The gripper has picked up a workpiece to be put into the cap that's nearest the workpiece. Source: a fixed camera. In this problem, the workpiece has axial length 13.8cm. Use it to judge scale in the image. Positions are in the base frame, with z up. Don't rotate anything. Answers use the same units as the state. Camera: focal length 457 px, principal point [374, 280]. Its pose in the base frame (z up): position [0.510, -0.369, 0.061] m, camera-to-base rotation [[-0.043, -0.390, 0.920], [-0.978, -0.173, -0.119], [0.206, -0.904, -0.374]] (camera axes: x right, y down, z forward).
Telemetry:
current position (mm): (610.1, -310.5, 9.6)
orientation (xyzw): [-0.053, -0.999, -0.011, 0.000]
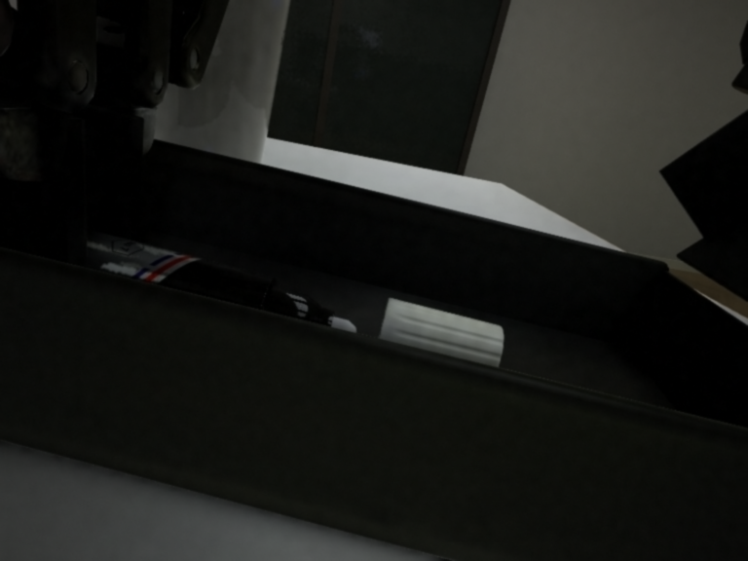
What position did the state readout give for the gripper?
(610.1, -310.5, 9.6)
